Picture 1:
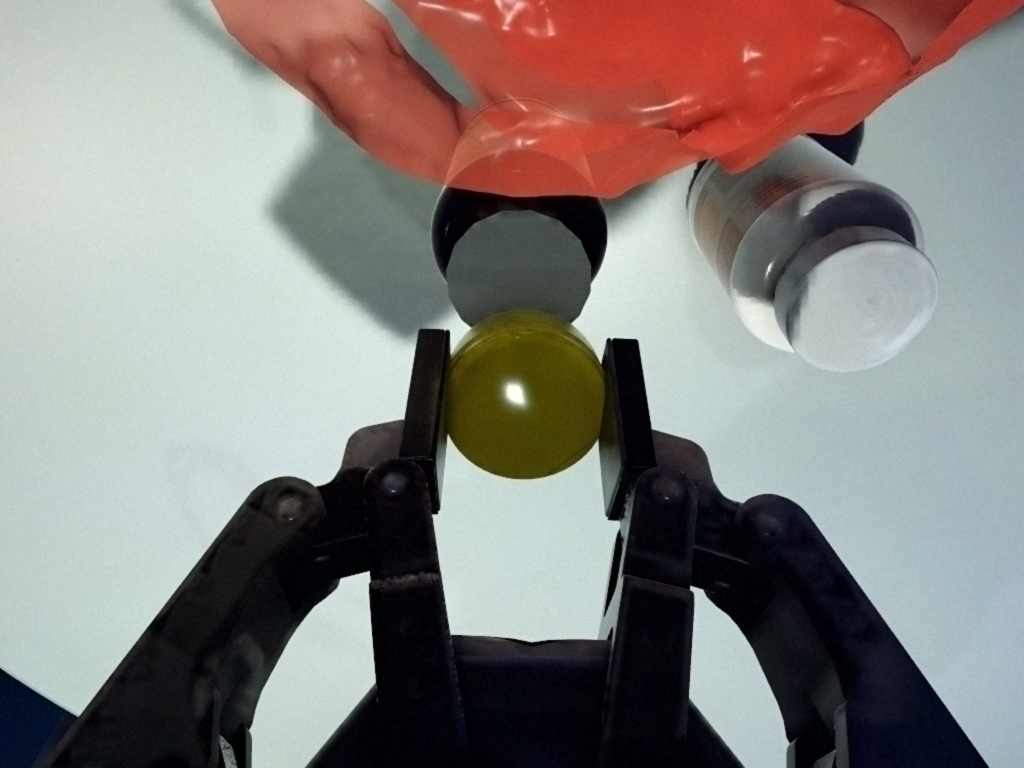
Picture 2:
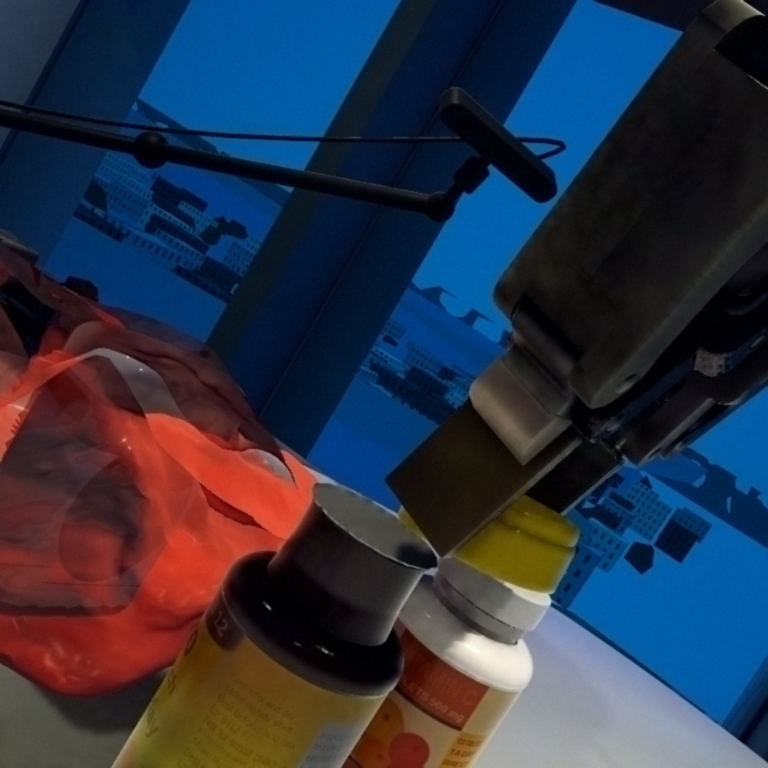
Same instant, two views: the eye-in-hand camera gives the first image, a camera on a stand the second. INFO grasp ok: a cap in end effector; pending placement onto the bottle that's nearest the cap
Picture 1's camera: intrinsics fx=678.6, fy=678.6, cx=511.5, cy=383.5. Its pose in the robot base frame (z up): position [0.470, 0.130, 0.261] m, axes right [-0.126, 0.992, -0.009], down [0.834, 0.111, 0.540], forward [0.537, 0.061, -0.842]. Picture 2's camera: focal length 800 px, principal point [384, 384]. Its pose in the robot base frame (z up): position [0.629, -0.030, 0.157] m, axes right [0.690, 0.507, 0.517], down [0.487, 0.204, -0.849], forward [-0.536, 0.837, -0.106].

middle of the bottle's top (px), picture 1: [518, 281]
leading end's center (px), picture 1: [523, 383]
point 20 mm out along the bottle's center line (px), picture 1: [518, 318]
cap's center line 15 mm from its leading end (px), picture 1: [525, 410]
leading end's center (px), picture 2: [475, 550]
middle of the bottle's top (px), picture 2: [375, 523]
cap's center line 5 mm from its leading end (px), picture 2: [484, 531]
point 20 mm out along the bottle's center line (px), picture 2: [417, 455]
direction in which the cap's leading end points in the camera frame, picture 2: [-0.42, 0.91, 0.03]
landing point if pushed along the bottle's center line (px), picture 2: [453, 583]
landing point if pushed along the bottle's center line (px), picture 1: [523, 364]

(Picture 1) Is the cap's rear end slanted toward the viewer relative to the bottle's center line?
yes

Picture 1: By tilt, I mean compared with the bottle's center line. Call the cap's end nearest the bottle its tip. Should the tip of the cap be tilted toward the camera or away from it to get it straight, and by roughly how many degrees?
Toward the camera, 8°

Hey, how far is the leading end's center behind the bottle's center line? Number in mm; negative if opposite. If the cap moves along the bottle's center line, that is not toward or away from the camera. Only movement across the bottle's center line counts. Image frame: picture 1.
24.0

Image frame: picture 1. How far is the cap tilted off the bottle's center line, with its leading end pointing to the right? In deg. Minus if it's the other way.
-1

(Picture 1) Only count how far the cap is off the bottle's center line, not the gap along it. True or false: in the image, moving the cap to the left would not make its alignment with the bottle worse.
True

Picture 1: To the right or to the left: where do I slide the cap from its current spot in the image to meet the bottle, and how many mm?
To the left, 1.0 mm

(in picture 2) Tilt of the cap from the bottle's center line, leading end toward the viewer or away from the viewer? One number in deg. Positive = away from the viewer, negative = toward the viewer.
-4

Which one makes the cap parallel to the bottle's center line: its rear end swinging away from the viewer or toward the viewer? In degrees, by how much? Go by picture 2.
toward, 4 deg
